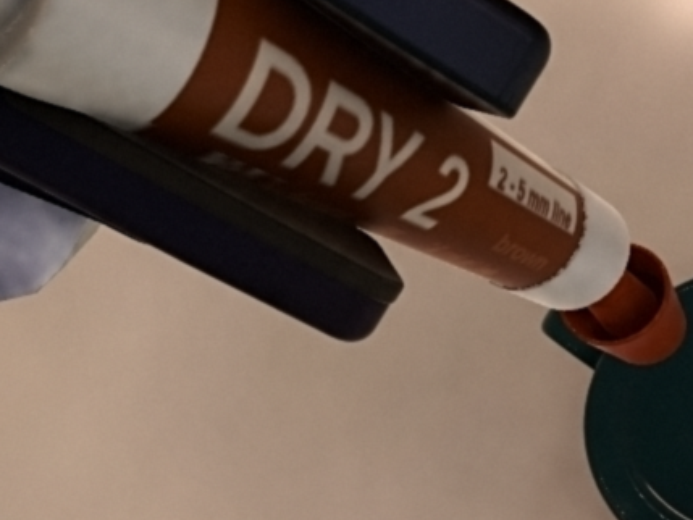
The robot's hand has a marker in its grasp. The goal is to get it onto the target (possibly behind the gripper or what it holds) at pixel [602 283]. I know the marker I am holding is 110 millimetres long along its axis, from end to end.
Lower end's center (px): [574, 255]
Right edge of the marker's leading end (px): [632, 238]
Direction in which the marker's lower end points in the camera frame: [0.66, 0.12, 0.74]
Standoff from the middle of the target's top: 13.4 mm
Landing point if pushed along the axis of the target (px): [600, 282]
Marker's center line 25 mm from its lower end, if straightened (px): [510, 188]
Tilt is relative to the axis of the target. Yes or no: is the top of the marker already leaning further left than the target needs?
yes
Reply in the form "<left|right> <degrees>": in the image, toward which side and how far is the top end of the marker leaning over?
left 5
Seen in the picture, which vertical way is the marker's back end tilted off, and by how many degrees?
Down, 5°
